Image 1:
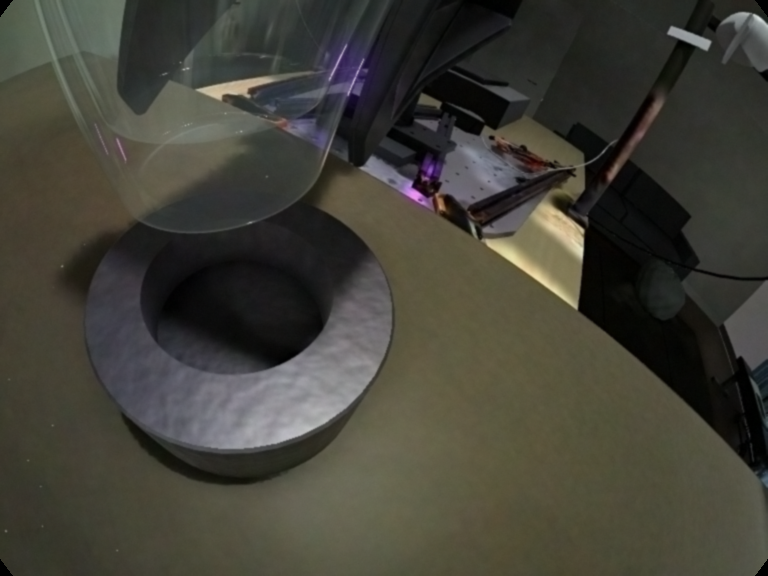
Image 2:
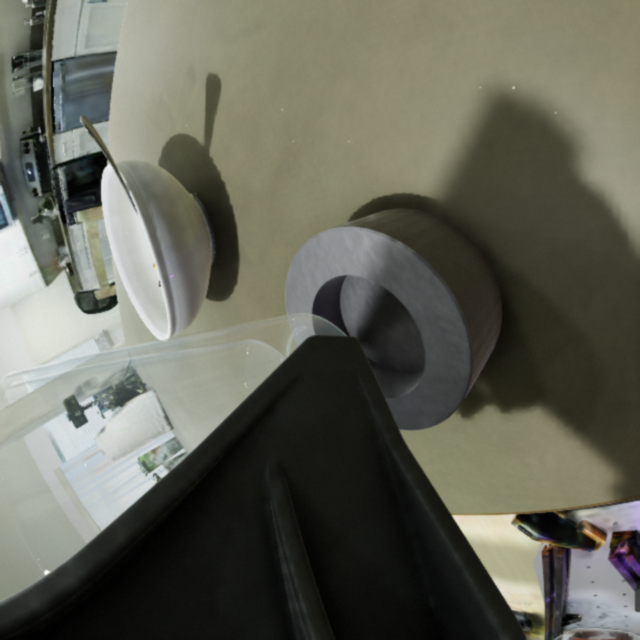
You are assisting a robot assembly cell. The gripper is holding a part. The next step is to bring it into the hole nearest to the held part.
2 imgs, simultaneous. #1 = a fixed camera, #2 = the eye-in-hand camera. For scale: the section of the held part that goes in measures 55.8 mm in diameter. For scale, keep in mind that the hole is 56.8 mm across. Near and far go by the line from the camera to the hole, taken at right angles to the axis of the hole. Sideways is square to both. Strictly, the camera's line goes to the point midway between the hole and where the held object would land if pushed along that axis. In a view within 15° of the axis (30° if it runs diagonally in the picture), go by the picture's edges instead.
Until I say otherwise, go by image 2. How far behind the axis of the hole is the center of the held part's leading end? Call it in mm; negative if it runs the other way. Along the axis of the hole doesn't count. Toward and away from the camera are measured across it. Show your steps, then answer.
Image 2: leading end at (325, 384), hole at (362, 341)
Image 1: leading end at (219, 161), hole at (235, 281)
Let g be the gap along the axis, d the offset away from image 2's camera, and s the offset downward in image 2
s ≈ 3.8 mm
In image 2 it looks 18.0 mm out along the axis: 0.75 g + 0.67 d - 0.01 s = 18.0
In image 1 it looks 28.4 mm out along the axis: 0.66 g - 0.54 d + 0.52 s = 28.4
Solving: g = 32.4 mm, d = -9.3 mm
Answer: -9.3

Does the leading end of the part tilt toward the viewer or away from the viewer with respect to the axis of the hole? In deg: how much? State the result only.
0 deg

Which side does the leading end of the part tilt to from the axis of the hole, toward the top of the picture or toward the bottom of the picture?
Down
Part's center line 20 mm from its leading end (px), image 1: (215, 82)
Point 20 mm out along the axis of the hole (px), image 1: (233, 226)
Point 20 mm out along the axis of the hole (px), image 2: (330, 366)
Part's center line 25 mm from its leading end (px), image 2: (262, 420)
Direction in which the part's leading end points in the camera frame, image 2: [0.74, -0.33, 0.59]
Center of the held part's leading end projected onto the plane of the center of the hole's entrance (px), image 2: (381, 338)
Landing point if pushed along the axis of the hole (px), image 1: (222, 258)
